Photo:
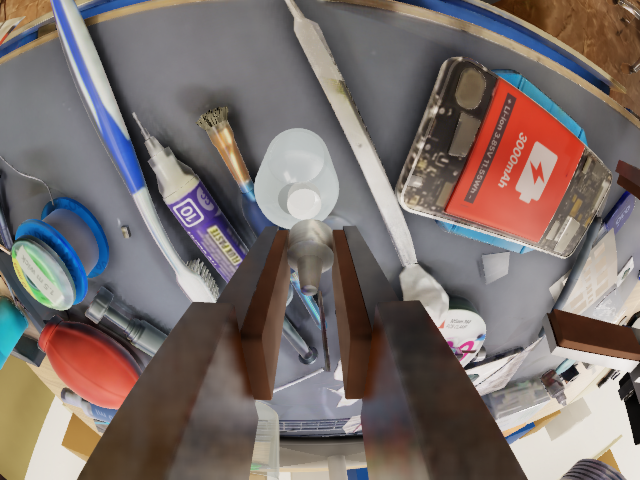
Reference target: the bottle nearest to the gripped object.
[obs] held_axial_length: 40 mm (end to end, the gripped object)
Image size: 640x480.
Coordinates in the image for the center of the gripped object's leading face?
(311, 236)

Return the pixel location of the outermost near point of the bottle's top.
(303, 188)

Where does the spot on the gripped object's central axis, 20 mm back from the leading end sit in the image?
(308, 291)

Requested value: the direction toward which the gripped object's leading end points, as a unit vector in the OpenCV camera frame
[0.01, -0.66, 0.75]

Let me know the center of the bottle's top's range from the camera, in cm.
8.2 cm

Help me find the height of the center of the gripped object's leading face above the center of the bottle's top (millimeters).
2.6

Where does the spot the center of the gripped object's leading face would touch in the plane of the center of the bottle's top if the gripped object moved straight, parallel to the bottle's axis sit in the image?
(310, 232)

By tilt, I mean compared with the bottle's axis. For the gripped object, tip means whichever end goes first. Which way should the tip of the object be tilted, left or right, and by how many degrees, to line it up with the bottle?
Left, 5 degrees

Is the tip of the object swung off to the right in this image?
Yes.

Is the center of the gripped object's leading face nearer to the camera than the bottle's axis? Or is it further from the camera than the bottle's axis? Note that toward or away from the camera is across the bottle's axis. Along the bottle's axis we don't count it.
Further

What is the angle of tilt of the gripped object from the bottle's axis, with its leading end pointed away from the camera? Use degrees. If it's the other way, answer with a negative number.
-9
